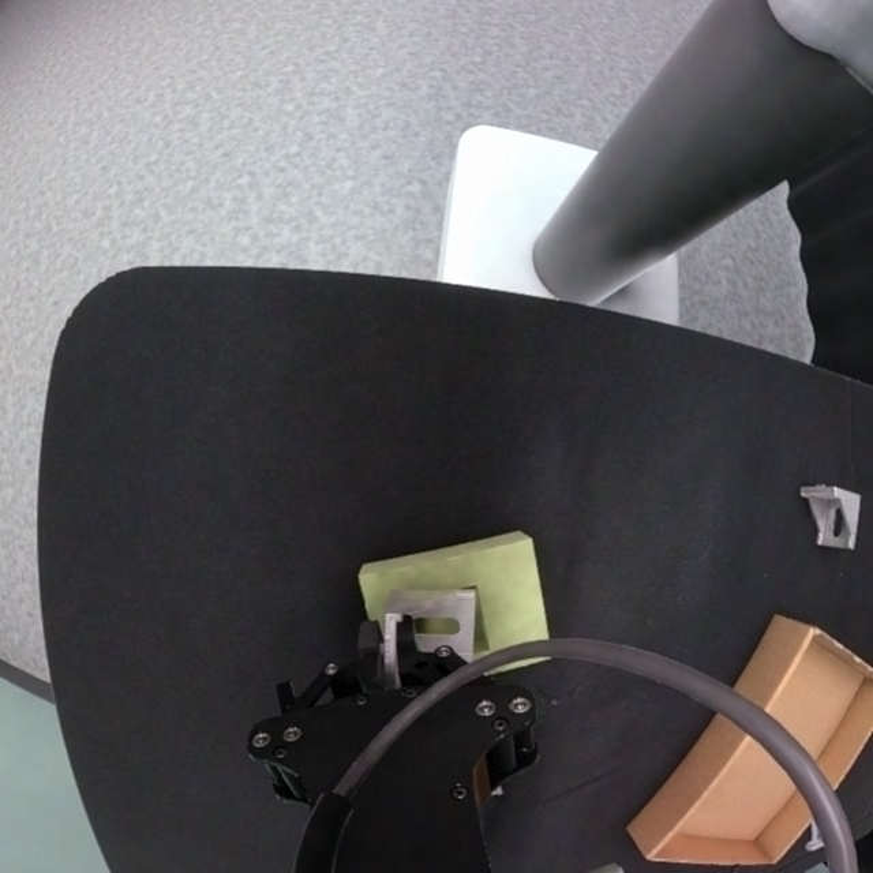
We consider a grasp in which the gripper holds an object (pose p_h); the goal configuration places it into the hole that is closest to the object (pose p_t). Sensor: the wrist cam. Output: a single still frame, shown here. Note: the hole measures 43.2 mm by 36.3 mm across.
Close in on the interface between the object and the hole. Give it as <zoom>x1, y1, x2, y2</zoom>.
<zoom>370, 510, 560, 700</zoom>
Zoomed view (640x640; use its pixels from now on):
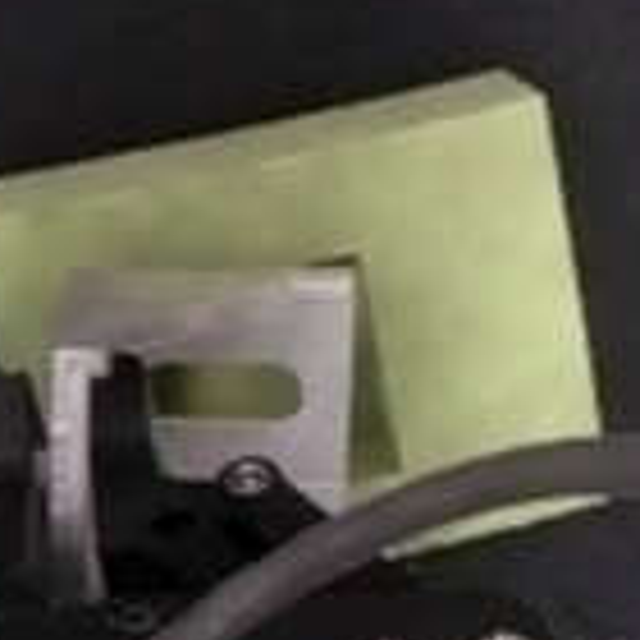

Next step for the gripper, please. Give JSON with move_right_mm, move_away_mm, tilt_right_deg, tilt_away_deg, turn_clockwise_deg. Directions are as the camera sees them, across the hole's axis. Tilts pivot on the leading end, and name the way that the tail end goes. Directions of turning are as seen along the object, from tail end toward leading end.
{"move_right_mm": 4.8, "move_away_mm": 7.2, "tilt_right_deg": 0, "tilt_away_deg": 1, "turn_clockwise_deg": -13}

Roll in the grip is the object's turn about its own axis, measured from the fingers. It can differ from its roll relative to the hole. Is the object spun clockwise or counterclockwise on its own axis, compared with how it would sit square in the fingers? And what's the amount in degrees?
Clockwise, 12°
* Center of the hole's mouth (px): [239, 397]
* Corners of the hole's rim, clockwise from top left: [68, 313], [359, 252], [403, 471], [122, 531]
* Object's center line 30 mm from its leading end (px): [213, 458]
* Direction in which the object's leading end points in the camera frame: [-0.06, 0.08, 1.00]
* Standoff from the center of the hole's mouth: 0.96 cm
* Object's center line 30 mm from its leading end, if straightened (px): [214, 463]
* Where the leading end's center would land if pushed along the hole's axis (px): [199, 357]
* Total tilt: 1°
